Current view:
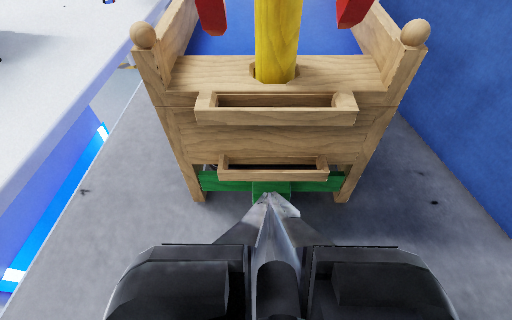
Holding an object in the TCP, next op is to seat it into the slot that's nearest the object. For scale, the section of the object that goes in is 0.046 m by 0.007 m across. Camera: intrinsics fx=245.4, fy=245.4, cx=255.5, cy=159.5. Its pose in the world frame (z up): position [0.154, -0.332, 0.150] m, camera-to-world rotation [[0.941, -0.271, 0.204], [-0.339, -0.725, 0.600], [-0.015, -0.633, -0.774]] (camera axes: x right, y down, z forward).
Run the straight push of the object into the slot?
Not yet. Swing the object's tail end 4 degrees left and 30 degrees farther from the camera, pivoting on its leading end. Twist it 5 degrees clockwise, as seen from its tail end. Then push it straight in.

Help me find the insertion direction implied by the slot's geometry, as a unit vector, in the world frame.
[0.00, 0.00, -1.00]

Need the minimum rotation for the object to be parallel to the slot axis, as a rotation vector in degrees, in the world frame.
[-28, 9, 0]

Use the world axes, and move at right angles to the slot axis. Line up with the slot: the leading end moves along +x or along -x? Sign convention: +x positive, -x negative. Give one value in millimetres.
-0.3

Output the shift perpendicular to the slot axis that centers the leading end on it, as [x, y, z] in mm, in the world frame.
[-0.3, 0.0, 0.0]

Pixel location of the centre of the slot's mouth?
(275, 98)

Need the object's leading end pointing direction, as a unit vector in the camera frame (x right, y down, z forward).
[-0.01, 0.17, 0.99]

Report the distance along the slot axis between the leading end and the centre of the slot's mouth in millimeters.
26.4 mm

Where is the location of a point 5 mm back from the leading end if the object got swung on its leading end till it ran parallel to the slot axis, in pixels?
(281, 9)

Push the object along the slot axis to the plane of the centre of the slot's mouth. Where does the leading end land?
(276, 98)
